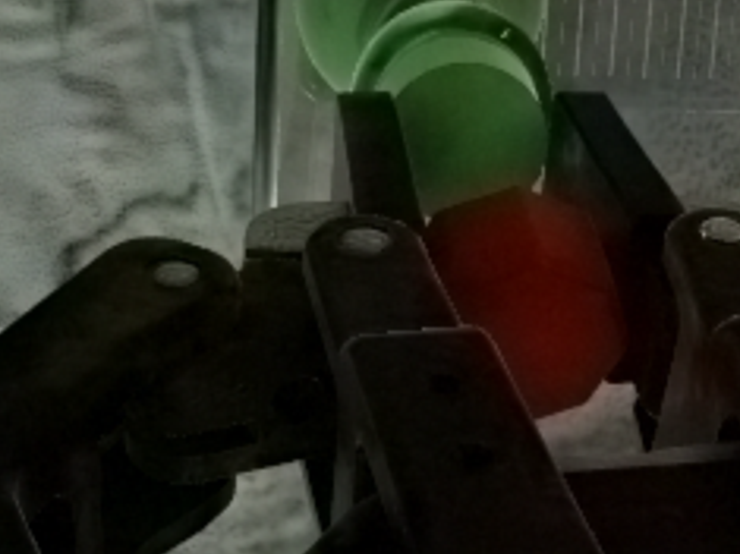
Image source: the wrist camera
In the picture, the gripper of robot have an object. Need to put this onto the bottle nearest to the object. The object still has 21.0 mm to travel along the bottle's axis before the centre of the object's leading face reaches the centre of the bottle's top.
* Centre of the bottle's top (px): [464, 145]
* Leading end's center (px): [503, 276]
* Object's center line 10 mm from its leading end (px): [519, 331]
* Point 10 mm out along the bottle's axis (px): [472, 171]
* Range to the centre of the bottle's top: 16.5 cm
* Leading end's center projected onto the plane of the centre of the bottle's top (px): [483, 208]
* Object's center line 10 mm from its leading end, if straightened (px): [515, 314]

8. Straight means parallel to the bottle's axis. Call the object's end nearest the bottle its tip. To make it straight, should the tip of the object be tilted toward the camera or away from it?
The tip should be tilted 14° away from the camera.

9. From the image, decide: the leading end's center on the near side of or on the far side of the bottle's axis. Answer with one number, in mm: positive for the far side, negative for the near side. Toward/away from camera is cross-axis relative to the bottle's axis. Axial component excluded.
9.2

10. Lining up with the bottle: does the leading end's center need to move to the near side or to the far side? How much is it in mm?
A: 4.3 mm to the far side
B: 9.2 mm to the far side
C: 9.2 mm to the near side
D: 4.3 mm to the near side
C
